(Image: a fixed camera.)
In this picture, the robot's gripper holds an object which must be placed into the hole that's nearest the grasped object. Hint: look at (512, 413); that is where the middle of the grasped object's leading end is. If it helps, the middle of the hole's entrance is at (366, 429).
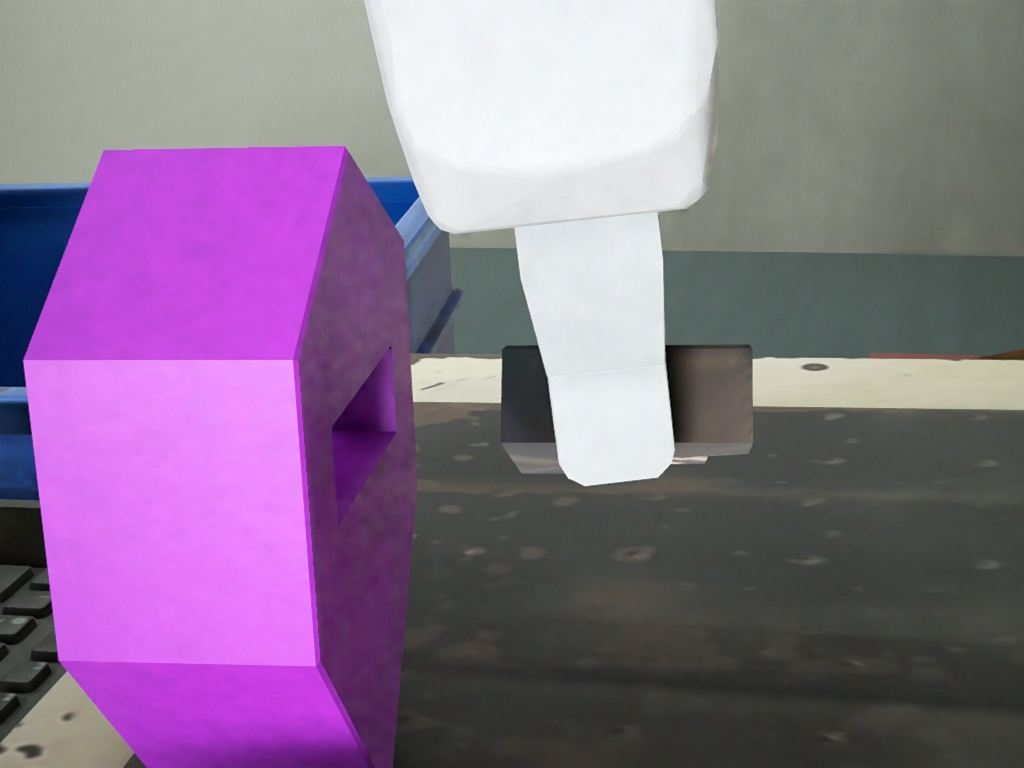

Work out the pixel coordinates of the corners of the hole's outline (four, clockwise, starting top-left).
(391, 344), (396, 431), (338, 526), (331, 427)
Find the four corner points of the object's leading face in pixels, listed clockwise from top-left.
(501, 344), (522, 388), (521, 473), (500, 442)
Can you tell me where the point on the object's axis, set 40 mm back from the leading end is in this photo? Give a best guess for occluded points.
(743, 414)
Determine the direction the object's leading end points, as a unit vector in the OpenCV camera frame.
[-1.00, 0.00, 0.08]
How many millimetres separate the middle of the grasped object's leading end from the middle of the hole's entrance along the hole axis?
26 mm
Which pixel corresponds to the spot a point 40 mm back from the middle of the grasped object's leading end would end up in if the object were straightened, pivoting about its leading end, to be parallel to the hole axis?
(743, 414)
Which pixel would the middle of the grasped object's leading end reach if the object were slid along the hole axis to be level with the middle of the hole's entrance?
(368, 413)
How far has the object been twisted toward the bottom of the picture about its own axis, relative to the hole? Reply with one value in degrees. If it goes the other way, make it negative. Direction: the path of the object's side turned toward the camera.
-25
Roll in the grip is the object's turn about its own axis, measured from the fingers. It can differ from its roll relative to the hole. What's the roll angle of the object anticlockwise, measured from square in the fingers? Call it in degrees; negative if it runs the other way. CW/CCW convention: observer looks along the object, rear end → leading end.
-20
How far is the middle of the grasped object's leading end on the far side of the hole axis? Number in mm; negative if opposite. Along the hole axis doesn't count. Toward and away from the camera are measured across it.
1
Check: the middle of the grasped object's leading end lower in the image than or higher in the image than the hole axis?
Higher
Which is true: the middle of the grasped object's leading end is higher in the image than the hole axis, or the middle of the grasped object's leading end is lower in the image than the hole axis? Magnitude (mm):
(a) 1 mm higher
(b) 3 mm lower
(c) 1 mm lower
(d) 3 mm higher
d
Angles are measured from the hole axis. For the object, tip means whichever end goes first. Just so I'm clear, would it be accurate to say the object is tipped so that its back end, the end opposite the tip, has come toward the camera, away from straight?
No
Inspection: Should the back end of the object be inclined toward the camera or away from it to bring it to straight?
The back end should be inclined 3° toward the camera.
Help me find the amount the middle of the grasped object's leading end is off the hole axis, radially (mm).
3 mm
